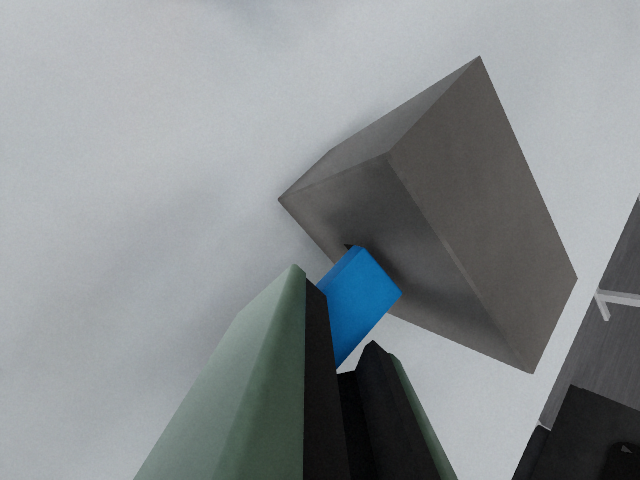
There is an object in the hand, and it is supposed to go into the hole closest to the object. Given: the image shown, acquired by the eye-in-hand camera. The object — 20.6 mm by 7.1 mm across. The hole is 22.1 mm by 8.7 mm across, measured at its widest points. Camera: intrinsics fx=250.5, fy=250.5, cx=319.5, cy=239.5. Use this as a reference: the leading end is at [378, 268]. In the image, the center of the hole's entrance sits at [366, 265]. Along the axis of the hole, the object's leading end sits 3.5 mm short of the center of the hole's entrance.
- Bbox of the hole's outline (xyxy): [343, 243, 390, 286]
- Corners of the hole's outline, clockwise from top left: [343, 243], [356, 245], [390, 286], [375, 282]
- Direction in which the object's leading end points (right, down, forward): [0.69, -0.70, 0.17]
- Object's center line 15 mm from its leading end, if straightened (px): [349, 306]
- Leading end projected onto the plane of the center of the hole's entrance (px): [385, 260]
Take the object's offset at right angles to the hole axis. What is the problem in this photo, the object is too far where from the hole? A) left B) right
B
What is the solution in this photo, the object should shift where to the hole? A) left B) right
A
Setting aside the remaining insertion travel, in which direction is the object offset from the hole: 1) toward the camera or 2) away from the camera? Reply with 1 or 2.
1
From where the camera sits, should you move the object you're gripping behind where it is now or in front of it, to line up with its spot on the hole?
Behind
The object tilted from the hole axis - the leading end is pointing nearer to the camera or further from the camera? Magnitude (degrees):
7° nearer
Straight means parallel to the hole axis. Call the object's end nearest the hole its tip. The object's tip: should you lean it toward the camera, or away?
away
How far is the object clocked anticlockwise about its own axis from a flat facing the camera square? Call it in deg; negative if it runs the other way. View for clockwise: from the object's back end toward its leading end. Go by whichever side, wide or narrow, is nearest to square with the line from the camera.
-31
